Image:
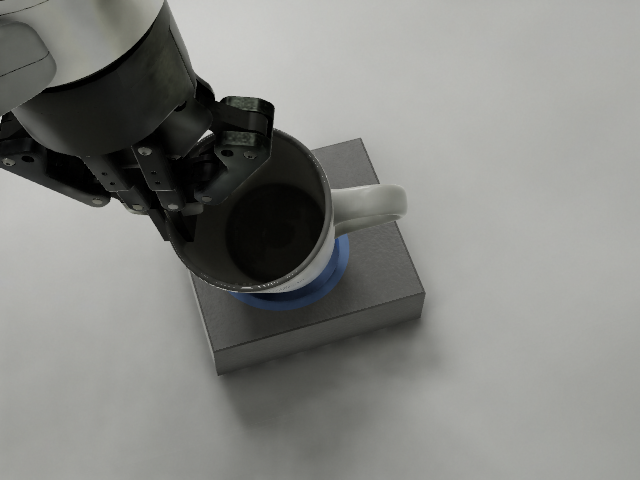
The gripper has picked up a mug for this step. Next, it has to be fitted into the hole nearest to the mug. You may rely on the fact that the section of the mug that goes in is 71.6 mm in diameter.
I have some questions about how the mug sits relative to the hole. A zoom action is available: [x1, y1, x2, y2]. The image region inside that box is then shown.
[100, 0, 470, 370]
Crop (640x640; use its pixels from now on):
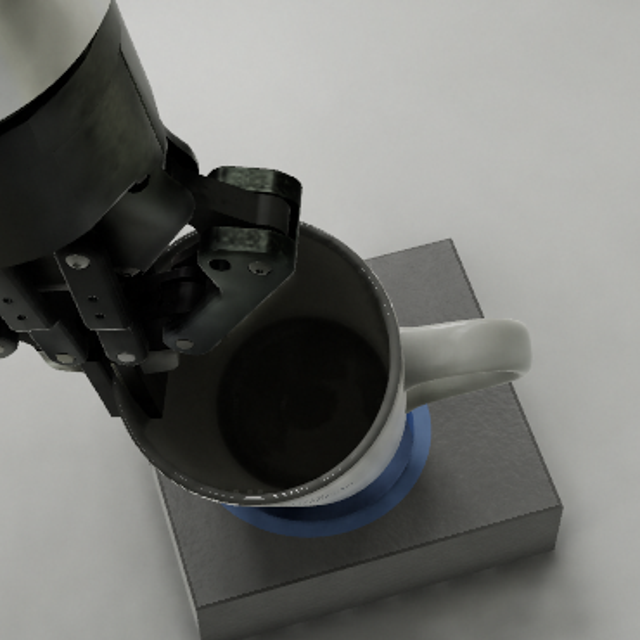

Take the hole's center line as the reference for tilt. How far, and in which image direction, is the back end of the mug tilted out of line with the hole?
7° to the left

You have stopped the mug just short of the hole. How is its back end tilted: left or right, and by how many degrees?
Left, 7°

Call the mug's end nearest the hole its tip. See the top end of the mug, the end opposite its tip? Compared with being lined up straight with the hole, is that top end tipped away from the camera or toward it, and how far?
Toward the camera, 24 degrees.

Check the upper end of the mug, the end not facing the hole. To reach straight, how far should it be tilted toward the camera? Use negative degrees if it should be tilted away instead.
-24°

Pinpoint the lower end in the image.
[309, 408]

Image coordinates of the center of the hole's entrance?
[310, 429]

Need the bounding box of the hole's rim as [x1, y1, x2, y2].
[206, 341, 413, 521]

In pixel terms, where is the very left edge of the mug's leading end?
[213, 414]

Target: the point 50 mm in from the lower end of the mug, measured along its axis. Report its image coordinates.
[290, 391]

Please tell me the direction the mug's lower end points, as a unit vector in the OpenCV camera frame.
[0.09, 0.11, 0.99]

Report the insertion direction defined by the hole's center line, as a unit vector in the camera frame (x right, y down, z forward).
[-0.01, 0.51, 0.86]

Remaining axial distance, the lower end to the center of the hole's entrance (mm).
14.8 mm

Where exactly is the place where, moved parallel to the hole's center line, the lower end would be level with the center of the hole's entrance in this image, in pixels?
[310, 429]

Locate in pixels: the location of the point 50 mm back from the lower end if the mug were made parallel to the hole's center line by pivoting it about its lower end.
[306, 332]
